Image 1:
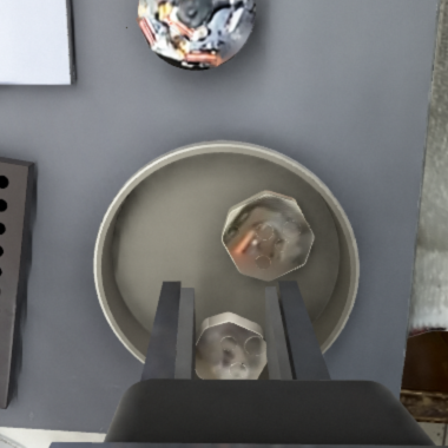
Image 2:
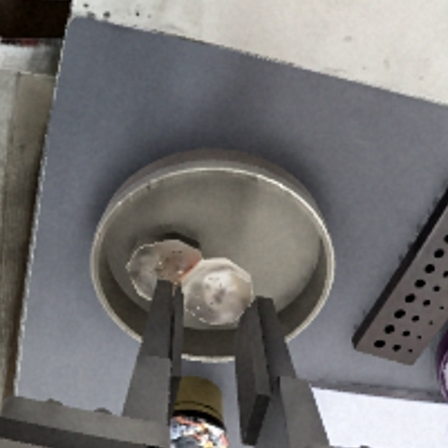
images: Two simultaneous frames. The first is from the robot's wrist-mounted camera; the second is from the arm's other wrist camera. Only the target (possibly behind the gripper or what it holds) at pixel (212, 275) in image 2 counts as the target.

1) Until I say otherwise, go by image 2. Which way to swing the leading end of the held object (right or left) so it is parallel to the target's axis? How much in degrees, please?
0°
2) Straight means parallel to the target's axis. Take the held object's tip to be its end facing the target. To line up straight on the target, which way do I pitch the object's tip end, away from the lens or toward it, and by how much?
Toward the lens, 4°
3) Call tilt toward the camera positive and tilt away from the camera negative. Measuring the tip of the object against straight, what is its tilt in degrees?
-4°
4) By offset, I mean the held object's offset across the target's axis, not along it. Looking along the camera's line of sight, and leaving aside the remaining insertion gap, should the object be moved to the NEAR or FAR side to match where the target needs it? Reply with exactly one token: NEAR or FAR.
FAR
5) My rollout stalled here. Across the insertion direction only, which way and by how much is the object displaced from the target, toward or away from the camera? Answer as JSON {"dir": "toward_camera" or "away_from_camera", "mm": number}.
{"dir": "toward_camera", "mm": 10.3}
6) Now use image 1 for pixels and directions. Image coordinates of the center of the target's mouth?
(224, 273)
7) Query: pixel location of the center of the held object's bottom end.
(229, 346)
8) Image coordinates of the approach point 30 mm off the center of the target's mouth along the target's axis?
(225, 329)
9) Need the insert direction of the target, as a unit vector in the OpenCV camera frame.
[0.07, -0.21, 0.98]
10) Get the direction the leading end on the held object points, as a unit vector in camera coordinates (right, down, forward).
[0.05, -0.28, 0.96]
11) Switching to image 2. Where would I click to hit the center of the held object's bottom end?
(217, 287)
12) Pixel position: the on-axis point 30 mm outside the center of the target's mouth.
(211, 349)
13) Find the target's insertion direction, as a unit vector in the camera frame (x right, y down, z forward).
[0.04, -0.48, 0.88]
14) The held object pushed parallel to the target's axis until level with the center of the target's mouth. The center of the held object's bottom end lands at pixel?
(217, 245)
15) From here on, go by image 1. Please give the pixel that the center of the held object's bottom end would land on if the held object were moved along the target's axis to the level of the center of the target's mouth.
(228, 310)
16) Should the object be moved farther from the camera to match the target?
No
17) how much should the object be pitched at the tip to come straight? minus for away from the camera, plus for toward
-4°
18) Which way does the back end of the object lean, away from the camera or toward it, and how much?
Away from the camera, 4 degrees.
